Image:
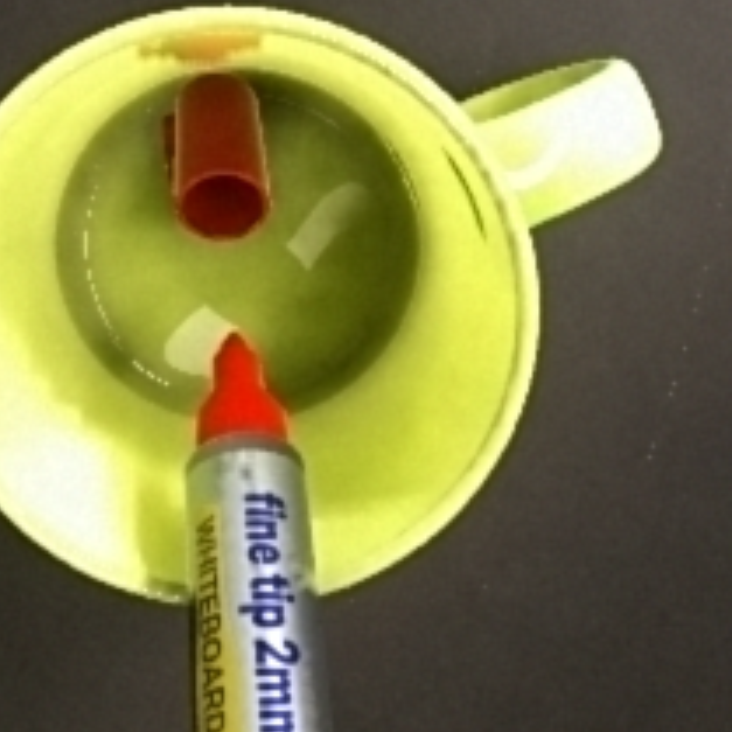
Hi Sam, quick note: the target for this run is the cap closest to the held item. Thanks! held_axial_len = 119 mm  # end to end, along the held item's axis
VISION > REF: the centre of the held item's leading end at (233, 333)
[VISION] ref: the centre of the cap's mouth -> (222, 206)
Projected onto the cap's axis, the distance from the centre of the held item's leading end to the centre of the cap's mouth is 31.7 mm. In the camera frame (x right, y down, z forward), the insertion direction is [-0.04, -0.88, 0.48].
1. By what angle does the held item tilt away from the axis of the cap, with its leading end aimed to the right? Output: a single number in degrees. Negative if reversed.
-1
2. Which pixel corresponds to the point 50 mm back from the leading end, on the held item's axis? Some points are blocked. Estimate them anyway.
(254, 608)
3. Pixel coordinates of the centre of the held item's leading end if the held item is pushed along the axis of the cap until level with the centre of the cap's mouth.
(225, 207)
